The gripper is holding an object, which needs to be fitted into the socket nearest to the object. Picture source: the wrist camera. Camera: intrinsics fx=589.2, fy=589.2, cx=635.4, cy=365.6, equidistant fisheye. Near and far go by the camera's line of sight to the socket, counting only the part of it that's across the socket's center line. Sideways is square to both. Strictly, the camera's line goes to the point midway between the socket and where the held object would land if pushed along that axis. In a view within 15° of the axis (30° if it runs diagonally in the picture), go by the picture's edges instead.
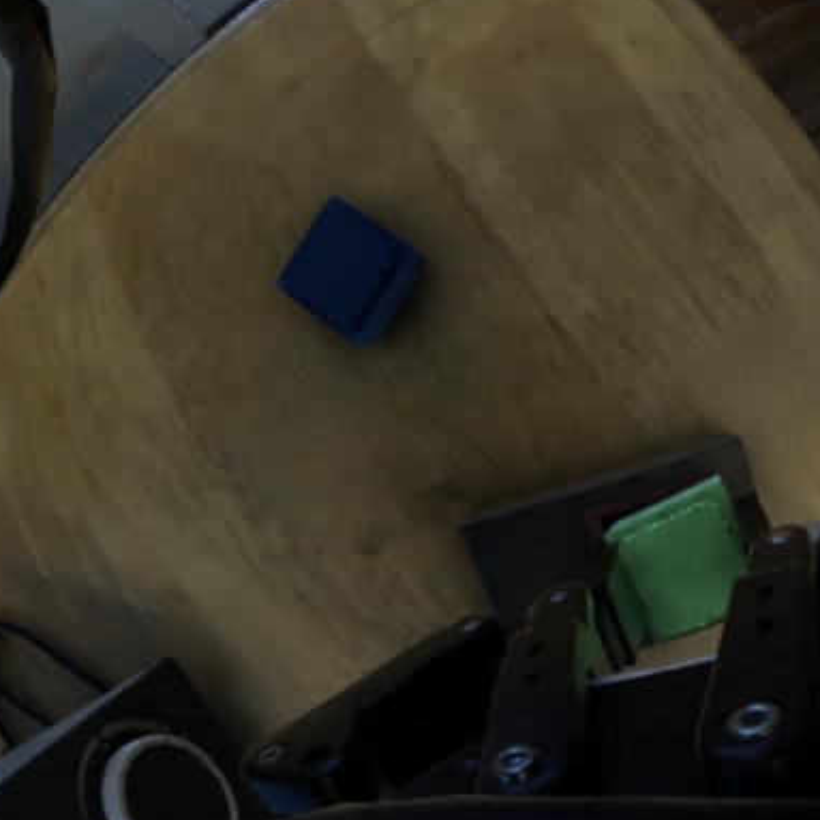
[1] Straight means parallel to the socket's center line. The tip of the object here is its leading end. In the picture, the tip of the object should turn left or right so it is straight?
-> left

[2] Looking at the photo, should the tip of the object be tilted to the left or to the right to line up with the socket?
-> To the left.

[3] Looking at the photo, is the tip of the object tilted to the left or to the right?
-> To the right.

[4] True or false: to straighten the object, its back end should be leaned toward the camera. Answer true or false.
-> false

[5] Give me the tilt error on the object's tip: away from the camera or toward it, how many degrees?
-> Away from the camera, 11°

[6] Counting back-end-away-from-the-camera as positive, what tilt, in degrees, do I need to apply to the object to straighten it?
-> 11 degrees

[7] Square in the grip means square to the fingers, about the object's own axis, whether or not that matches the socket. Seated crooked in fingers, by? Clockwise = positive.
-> -9°

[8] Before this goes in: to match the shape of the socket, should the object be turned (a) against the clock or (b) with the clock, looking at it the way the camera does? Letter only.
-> b

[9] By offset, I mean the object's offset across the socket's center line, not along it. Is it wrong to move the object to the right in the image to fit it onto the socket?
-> Yes
